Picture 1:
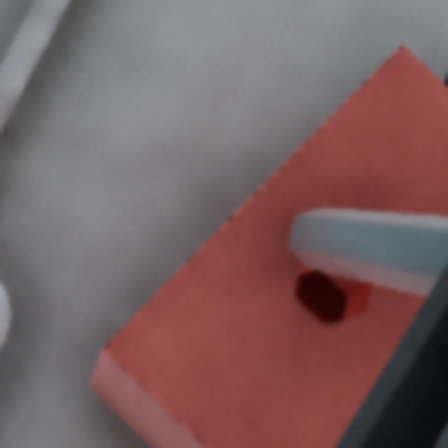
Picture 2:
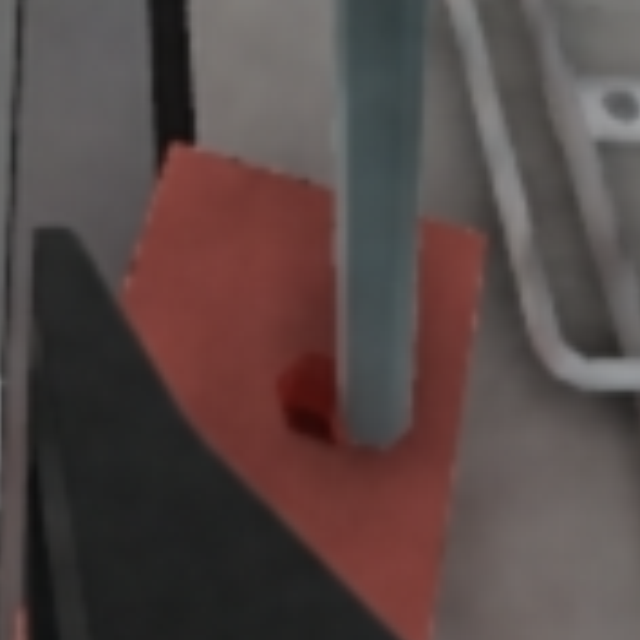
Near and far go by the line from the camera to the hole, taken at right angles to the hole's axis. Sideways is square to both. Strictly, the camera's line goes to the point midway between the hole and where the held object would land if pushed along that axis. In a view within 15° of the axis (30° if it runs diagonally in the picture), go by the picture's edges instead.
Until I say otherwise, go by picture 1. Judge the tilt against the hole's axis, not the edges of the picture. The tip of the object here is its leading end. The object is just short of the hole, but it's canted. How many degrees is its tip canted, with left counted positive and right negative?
+4°
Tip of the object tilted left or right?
Left
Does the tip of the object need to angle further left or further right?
Further right
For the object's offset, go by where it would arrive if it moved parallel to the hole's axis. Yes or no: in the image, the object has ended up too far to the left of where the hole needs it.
Yes
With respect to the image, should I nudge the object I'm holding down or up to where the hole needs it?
down
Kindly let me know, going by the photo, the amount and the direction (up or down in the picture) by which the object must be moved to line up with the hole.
Down, 6 mm
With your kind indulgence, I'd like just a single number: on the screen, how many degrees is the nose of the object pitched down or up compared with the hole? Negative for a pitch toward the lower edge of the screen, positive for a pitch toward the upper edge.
+15°
